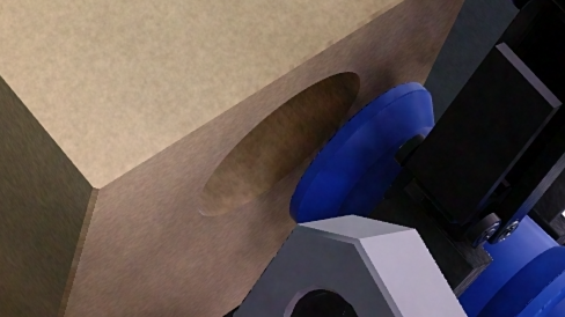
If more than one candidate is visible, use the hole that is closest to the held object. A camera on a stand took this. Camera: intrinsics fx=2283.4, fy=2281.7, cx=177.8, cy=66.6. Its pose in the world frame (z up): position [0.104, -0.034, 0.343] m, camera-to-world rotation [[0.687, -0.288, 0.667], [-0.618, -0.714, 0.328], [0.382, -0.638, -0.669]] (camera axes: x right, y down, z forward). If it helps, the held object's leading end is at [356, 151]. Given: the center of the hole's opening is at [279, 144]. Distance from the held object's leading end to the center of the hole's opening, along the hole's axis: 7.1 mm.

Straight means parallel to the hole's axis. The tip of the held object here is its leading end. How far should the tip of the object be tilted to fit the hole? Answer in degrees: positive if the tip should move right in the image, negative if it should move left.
+5°

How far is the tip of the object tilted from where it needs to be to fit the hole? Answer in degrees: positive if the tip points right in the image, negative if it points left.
-5°

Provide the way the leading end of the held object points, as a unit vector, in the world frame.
[-0.03, 1.00, -0.09]

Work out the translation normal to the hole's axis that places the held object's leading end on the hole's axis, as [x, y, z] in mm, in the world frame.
[-13.1, 0.0, 0.1]

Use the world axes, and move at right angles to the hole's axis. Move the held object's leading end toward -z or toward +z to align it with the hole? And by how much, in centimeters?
0.0 cm

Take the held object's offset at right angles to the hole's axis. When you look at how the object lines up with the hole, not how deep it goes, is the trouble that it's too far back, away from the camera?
Yes

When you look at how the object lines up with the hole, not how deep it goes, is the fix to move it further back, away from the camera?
No

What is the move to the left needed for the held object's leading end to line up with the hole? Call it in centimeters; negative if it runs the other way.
0.9

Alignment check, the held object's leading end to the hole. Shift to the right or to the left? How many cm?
Left, 0.9 cm

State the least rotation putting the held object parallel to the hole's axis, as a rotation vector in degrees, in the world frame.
[5, 0, -2]

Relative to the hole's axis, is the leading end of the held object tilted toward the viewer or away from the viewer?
Away

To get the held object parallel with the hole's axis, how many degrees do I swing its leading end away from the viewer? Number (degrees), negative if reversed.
-2
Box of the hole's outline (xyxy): [198, 71, 360, 216]
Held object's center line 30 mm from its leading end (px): [480, 270]
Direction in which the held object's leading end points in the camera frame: [-0.67, -0.65, 0.37]
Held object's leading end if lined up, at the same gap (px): [306, 175]
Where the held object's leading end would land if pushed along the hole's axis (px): [329, 121]
